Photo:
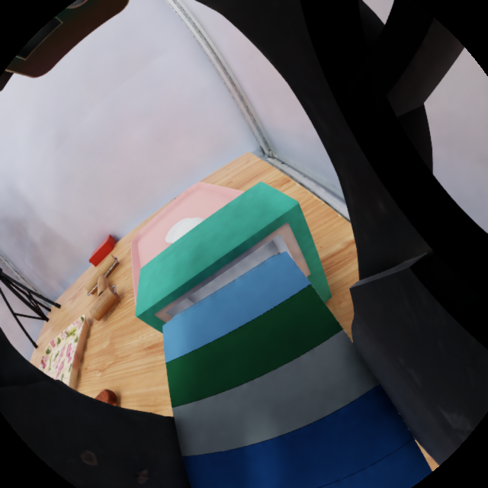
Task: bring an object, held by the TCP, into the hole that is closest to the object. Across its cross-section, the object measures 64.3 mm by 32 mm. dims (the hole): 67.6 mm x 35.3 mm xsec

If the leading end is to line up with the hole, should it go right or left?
Right
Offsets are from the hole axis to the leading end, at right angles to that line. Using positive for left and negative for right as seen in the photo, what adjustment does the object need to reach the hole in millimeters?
-3.1 mm
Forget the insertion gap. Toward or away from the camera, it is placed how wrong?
Too much toward the camera
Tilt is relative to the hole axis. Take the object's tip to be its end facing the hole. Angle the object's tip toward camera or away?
away
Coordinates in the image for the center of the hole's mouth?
(238, 295)
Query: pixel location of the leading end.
(234, 301)
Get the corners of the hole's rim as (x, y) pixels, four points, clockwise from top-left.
(165, 312), (280, 233), (302, 276), (206, 339)
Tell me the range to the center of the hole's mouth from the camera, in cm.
10.5 cm
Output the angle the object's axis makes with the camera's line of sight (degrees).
52°
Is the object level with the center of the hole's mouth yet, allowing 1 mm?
No
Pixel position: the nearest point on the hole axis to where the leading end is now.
(242, 303)
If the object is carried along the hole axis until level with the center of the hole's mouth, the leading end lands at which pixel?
(230, 293)
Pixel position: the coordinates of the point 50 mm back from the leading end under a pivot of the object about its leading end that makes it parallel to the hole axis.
(279, 398)
